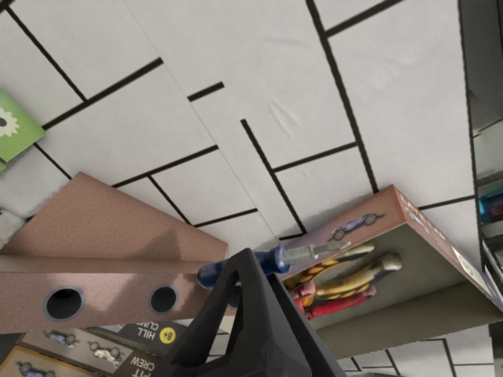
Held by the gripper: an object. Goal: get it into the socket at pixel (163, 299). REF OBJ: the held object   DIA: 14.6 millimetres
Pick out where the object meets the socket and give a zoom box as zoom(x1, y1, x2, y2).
zoom(120, 180, 270, 330)
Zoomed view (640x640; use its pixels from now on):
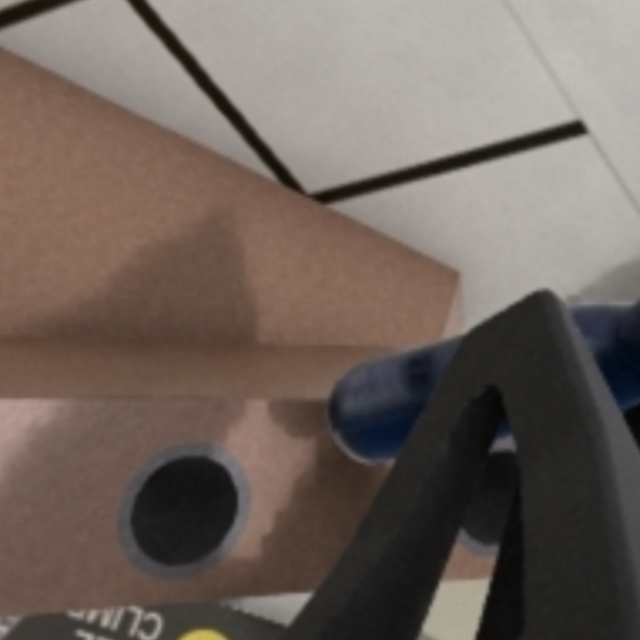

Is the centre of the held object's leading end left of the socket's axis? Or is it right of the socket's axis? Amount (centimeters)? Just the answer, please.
Right, 1.98 cm

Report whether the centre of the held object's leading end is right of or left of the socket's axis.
Right

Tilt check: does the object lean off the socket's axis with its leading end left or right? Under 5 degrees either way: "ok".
Left

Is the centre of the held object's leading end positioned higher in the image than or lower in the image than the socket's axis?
Higher

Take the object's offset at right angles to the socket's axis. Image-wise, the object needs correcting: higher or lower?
Lower

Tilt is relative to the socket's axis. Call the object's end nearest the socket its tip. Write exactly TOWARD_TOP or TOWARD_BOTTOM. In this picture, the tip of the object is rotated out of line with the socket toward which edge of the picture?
TOWARD_BOTTOM

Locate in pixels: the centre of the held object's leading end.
[351, 416]

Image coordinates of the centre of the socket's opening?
[185, 510]

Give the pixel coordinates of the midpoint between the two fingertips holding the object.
[552, 346]

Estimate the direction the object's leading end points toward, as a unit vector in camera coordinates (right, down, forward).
[-0.73, 0.33, 0.60]

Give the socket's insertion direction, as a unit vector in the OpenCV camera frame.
[-0.53, 0.04, 0.85]

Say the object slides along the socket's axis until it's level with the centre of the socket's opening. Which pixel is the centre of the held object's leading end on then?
[312, 395]

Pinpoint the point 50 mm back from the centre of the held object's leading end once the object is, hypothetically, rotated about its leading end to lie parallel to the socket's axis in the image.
[522, 508]

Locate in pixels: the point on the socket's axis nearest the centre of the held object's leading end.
[217, 541]

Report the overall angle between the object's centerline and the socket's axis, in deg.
25 degrees
